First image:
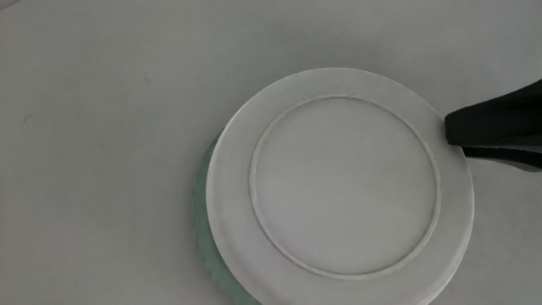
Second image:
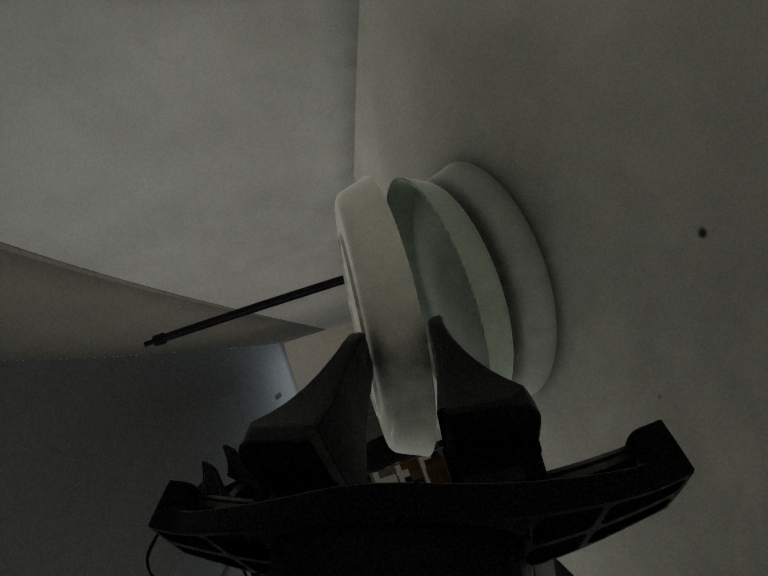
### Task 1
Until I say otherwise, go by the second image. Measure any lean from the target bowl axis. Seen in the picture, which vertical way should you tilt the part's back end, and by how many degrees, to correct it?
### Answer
Down, 6°
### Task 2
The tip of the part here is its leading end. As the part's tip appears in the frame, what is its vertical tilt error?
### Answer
Tip tilted down
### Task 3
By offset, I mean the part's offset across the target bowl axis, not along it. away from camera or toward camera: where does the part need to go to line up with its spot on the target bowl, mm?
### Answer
away from camera, 17 mm
